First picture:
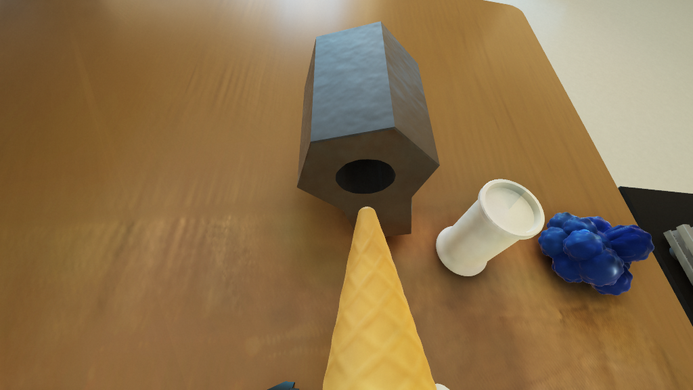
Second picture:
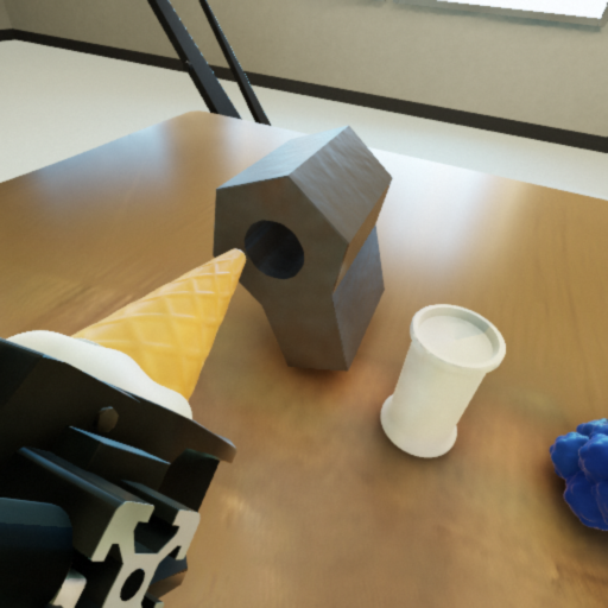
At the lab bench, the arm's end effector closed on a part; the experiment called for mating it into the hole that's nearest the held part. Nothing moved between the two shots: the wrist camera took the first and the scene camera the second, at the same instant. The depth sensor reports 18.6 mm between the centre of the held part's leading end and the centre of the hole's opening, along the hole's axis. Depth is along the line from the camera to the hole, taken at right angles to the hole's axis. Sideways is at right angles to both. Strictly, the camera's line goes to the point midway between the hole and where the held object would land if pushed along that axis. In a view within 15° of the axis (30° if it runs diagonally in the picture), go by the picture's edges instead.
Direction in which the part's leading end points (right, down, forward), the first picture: [-0.03, -0.88, 0.48]
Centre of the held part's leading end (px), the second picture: [240, 254]
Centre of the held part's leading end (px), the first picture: [366, 207]
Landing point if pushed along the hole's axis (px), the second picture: [267, 227]
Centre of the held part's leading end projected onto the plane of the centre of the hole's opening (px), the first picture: [363, 163]
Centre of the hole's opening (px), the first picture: [365, 177]
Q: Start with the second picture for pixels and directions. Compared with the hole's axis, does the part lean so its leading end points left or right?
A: Left
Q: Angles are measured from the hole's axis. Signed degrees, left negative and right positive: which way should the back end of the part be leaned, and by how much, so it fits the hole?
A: -3°
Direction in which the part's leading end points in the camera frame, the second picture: [0.37, -0.62, 0.69]
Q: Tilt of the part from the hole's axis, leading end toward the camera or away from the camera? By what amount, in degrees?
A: 2° toward
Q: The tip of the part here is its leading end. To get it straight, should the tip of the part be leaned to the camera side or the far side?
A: Lean it 2° to the far side.
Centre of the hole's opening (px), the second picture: [273, 250]
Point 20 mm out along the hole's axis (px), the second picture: [245, 281]
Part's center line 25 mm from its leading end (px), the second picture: [194, 305]
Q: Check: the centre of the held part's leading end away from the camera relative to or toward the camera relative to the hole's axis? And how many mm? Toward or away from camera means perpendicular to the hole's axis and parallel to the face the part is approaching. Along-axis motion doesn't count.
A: 5.6 mm toward
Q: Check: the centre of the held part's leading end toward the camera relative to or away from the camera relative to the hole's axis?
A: Toward
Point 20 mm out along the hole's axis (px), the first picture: [368, 223]
